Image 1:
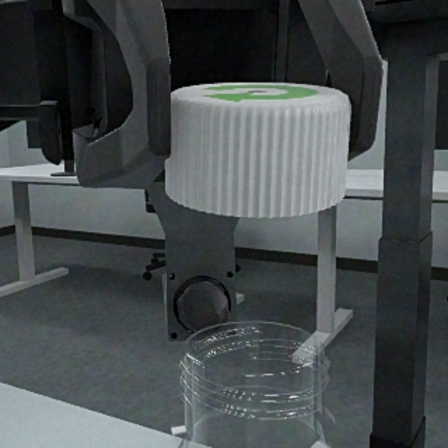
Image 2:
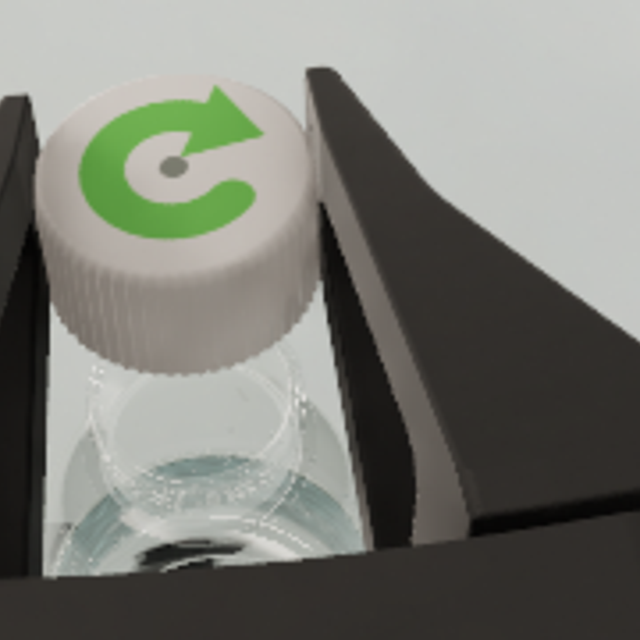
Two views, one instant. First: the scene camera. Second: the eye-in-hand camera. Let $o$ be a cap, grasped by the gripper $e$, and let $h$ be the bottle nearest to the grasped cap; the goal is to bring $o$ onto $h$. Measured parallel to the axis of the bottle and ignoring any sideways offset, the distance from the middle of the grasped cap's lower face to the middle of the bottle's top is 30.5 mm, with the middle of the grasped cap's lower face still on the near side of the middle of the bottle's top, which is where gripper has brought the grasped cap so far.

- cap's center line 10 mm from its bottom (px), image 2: (178, 208)
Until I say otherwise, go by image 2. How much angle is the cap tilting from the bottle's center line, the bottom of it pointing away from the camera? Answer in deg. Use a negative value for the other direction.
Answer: -9.9
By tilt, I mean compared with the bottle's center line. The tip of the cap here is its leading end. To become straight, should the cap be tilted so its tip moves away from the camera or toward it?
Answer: It should be tilted so its tip moves away from the camera.
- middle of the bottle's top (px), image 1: (252, 344)
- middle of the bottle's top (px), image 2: (194, 391)
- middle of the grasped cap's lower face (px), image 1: (253, 188)
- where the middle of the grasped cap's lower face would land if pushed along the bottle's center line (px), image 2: (194, 373)
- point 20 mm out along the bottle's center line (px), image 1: (252, 243)
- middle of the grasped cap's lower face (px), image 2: (183, 264)
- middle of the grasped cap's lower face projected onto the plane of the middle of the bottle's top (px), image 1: (254, 349)
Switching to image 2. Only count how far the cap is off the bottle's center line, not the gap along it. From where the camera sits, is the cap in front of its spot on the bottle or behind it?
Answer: behind
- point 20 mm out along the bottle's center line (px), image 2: (187, 325)
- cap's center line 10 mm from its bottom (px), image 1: (255, 132)
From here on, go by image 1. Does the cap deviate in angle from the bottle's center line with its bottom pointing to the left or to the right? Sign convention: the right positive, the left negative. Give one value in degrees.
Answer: -2.0
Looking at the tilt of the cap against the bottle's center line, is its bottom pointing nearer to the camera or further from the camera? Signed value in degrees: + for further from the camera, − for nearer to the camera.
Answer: 9.7
